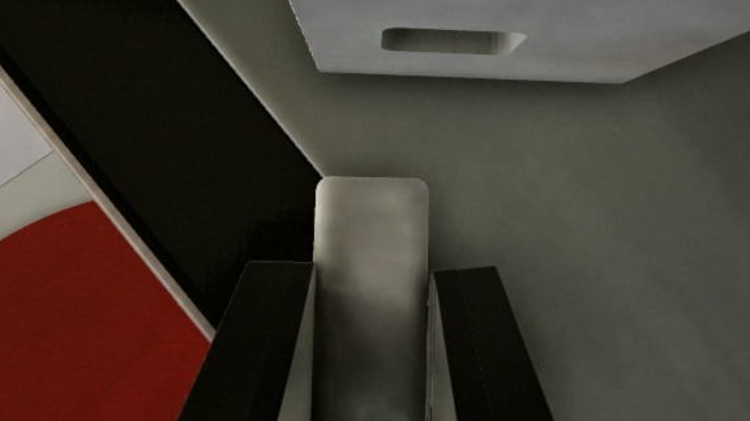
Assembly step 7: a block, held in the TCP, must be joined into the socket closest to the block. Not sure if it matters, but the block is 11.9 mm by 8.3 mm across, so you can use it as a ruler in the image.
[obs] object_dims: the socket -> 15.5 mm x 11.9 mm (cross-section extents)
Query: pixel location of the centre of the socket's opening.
[450, 42]
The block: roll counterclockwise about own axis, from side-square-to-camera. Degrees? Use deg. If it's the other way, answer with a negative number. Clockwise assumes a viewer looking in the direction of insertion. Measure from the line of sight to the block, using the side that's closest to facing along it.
0
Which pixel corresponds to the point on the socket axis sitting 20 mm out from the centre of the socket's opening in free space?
[445, 220]
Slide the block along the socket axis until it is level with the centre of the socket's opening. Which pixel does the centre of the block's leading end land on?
[377, 39]
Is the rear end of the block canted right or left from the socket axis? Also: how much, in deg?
1° right
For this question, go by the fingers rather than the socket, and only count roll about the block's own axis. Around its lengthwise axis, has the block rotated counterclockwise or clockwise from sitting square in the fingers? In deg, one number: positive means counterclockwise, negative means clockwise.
+1
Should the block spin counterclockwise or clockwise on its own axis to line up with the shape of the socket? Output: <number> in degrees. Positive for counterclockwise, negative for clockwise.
-1
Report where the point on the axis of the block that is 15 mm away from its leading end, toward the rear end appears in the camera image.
[369, 319]
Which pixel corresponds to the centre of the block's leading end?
[373, 179]
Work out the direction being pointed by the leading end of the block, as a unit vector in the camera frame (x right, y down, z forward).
[0.02, -0.99, 0.16]
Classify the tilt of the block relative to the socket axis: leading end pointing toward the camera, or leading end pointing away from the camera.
away
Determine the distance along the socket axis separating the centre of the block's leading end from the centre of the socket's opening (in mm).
16
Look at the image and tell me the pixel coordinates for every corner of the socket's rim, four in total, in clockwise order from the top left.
[382, 26], [530, 33], [507, 55], [380, 50]
